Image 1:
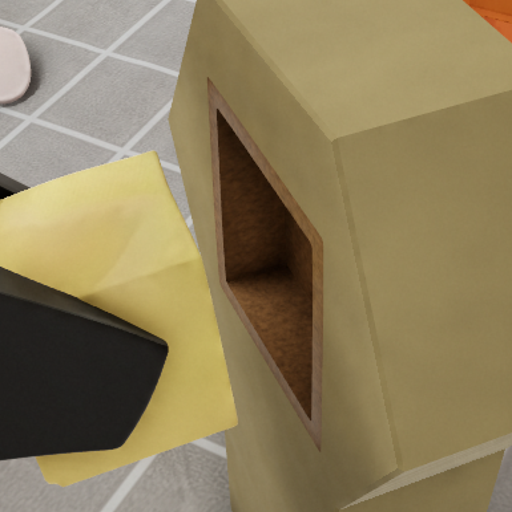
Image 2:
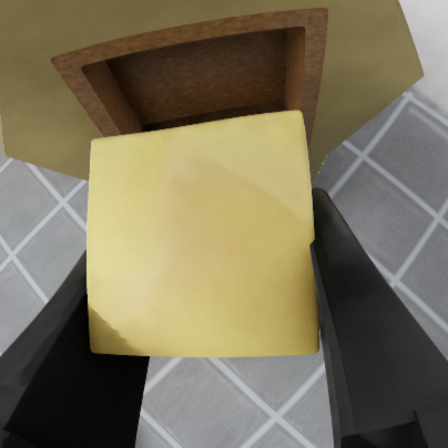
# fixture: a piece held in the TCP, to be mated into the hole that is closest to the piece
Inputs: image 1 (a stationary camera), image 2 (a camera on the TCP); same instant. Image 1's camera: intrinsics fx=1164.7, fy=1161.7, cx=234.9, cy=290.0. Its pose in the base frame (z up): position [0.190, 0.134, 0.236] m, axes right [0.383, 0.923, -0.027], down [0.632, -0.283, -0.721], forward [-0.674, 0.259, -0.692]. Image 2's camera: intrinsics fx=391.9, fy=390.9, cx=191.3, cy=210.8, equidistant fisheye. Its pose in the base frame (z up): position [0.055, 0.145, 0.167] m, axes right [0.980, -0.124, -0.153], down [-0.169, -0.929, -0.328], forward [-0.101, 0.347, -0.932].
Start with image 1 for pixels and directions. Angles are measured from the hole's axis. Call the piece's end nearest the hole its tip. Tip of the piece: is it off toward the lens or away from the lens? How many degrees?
Toward the lens, 10°

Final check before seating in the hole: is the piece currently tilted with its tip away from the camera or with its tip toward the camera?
It is tilted with its tip 10° toward the camera.

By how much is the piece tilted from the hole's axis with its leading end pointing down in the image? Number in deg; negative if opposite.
-1

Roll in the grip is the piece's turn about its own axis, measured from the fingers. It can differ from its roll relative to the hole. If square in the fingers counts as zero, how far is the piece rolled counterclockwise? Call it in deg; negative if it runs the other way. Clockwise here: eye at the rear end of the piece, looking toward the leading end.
0

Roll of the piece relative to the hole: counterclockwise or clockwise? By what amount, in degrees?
Counterclockwise, 7°

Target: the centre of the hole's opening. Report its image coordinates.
[264, 265]

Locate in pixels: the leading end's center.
[201, 282]

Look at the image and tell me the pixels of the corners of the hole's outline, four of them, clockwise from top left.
[216, 106], [314, 242], [311, 422], [225, 281]

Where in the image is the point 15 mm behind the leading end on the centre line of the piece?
[116, 309]

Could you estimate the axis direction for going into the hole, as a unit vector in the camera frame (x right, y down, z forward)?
[0.92, -0.28, 0.26]

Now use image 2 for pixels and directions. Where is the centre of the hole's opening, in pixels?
[209, 107]

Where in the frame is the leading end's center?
[216, 156]

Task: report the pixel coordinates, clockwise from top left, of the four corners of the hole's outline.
[78, 67], [311, 20], [296, 140], [143, 168]

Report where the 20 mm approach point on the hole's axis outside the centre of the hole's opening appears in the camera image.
[225, 196]

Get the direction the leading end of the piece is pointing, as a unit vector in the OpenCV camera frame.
[-0.03, -0.98, 0.20]

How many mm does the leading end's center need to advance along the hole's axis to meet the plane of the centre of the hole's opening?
11 mm

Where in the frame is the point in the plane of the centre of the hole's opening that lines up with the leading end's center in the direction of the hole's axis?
[207, 108]

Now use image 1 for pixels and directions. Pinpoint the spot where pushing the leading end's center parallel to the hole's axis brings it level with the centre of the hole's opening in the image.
[262, 264]
